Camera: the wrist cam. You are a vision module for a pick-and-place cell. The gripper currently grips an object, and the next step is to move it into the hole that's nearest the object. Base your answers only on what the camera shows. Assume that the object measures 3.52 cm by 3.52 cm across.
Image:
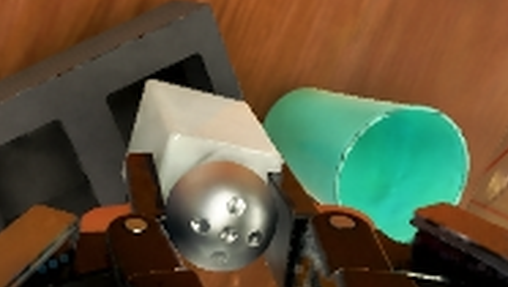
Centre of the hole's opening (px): (171, 120)
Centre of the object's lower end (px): (183, 139)
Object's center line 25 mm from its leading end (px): (193, 161)
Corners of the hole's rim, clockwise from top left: (104, 96), (199, 51), (234, 143), (143, 187)
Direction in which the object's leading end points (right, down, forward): [0.02, -0.24, 0.97]
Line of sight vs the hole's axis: 22°
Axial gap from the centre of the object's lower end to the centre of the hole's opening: 6 mm
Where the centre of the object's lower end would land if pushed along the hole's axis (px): (177, 135)
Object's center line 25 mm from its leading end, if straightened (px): (210, 160)
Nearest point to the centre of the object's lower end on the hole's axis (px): (177, 124)

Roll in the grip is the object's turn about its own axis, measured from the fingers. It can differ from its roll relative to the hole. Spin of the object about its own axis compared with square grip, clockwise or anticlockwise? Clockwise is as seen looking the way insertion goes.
Clockwise

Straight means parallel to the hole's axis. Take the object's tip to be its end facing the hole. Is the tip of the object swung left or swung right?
It's swung right.

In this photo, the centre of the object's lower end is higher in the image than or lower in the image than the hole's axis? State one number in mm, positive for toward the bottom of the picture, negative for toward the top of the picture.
5

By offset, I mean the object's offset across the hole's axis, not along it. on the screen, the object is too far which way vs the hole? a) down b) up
a

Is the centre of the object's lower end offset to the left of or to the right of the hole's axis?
Right

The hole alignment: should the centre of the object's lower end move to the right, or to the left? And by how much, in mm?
2 mm left
